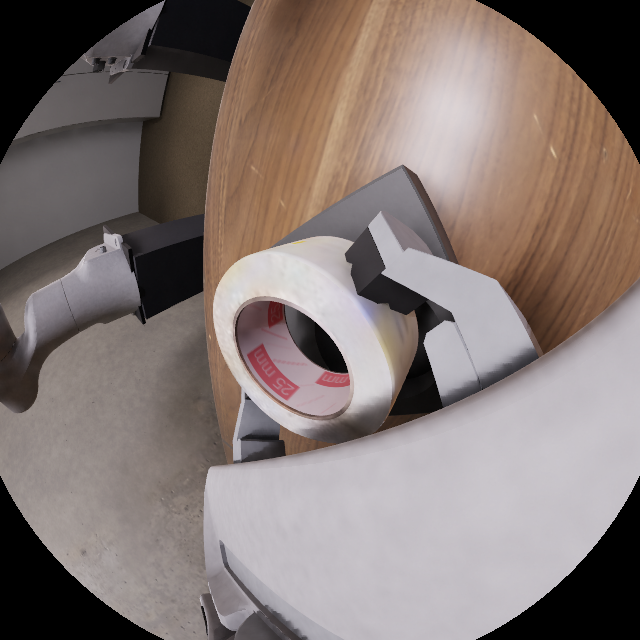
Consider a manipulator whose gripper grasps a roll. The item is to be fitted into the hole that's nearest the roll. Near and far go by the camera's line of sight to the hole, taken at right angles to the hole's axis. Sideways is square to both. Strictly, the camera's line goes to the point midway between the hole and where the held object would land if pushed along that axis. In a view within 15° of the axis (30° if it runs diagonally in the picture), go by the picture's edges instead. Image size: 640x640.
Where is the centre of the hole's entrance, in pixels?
(374,346)

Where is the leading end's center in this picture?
(329,325)

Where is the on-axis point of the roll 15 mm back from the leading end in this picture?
(308,344)

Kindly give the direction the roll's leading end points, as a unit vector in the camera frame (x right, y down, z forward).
[0.52, -0.41, 0.75]

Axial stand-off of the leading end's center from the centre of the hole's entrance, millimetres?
24 mm

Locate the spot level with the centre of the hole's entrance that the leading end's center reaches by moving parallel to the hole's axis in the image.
(354,302)

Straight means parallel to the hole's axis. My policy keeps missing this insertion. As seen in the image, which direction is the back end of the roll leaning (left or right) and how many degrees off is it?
Left, 1.6 degrees

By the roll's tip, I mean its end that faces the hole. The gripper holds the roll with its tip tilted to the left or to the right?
The tip is tilted to the right.

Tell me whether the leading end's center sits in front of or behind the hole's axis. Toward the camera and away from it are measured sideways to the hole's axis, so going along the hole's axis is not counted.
In front

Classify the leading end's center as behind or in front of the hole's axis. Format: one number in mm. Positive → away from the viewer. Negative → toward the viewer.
-13
